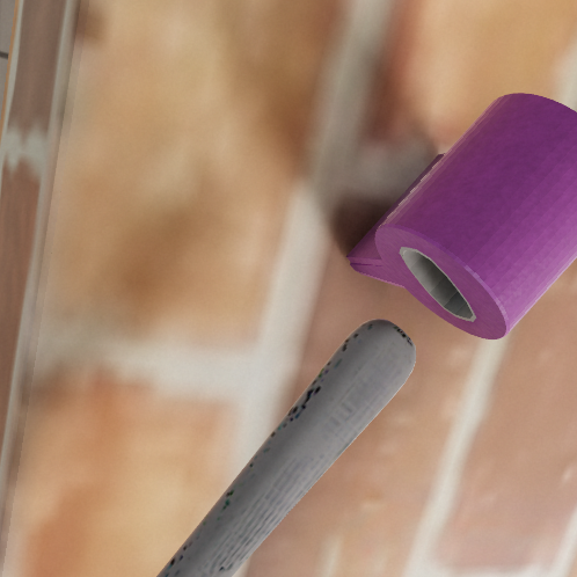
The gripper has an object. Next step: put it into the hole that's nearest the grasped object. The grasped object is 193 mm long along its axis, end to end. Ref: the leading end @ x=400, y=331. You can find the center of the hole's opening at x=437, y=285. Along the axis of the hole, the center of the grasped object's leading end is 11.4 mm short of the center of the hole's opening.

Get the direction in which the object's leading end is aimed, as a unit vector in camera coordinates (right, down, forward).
[0.64, -0.77, -0.03]

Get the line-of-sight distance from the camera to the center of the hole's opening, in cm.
14.6 cm

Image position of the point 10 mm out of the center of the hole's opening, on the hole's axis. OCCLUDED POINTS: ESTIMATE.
x=402, y=323

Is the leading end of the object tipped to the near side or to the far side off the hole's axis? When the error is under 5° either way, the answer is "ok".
ok

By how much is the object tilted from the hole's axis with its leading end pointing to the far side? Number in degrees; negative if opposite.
-2

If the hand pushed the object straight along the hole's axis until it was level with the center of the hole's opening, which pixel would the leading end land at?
x=440, y=287

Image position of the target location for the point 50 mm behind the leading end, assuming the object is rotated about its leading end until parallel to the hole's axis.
x=226, y=524

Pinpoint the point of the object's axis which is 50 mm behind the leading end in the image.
x=233, y=529

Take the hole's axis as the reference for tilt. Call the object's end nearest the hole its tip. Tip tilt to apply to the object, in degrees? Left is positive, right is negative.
-2°
